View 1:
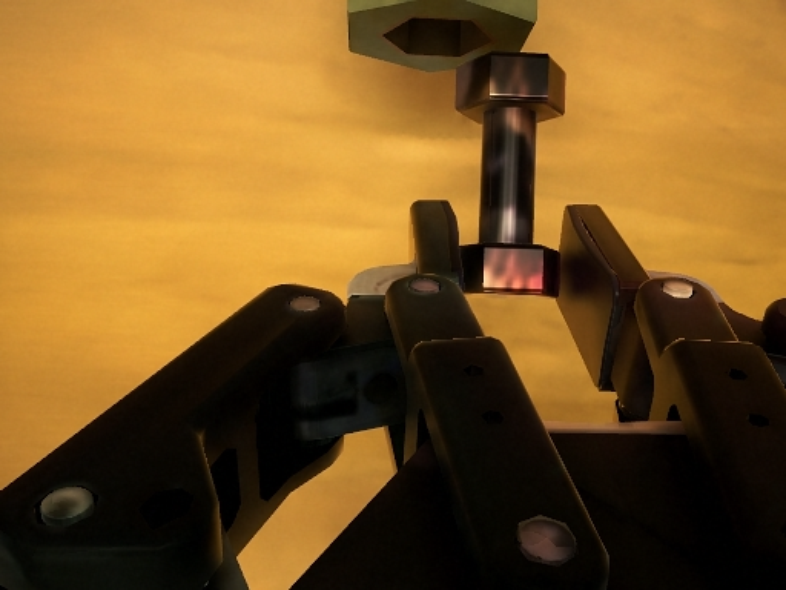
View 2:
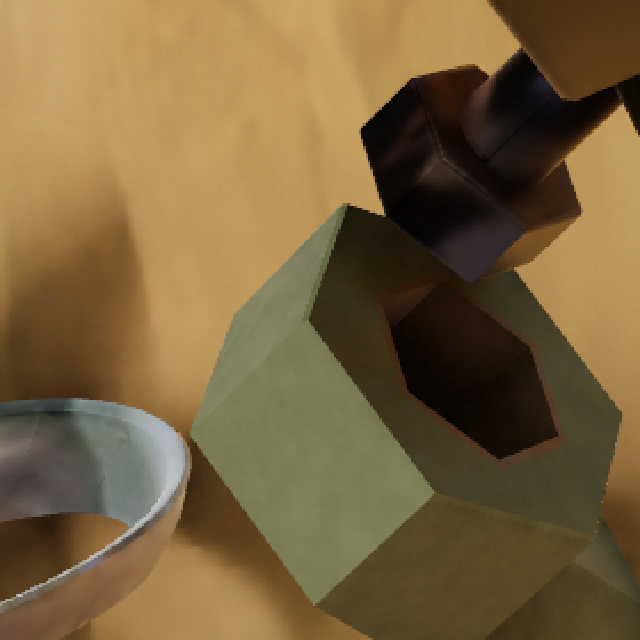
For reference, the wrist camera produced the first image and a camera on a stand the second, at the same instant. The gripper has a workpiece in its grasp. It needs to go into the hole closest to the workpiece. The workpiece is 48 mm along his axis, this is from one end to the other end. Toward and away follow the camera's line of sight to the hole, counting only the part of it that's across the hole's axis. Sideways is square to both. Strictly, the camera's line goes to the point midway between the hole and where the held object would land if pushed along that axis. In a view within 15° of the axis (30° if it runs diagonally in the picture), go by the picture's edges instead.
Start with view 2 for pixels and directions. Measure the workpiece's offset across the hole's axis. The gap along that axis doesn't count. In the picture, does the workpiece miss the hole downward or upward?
It misses upward in the picture.

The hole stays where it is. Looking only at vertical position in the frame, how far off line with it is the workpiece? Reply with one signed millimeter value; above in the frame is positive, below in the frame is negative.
+14.5 mm

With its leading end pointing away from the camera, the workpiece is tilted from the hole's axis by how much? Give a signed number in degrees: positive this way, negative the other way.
-1

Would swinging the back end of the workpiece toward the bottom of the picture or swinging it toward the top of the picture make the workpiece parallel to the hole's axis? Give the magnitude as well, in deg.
Up, 1°
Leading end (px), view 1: [511, 64]
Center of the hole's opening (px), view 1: [437, 38]
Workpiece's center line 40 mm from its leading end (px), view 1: [505, 256]
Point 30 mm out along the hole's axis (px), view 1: [432, 177]
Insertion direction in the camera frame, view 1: [0.04, -1.00, 0.07]
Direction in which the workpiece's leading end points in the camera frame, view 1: [0.04, -1.00, 0.05]
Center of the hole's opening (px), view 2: [470, 368]
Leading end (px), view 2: [437, 204]
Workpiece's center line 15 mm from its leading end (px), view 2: [530, 115]
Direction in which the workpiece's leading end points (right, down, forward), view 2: [-0.63, 0.54, 0.55]
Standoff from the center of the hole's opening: 6.7 mm
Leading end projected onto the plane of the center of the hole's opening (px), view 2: [397, 243]
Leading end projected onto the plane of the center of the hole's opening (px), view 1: [512, 32]

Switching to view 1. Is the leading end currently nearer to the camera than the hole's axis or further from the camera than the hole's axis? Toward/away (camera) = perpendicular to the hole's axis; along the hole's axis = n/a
Nearer
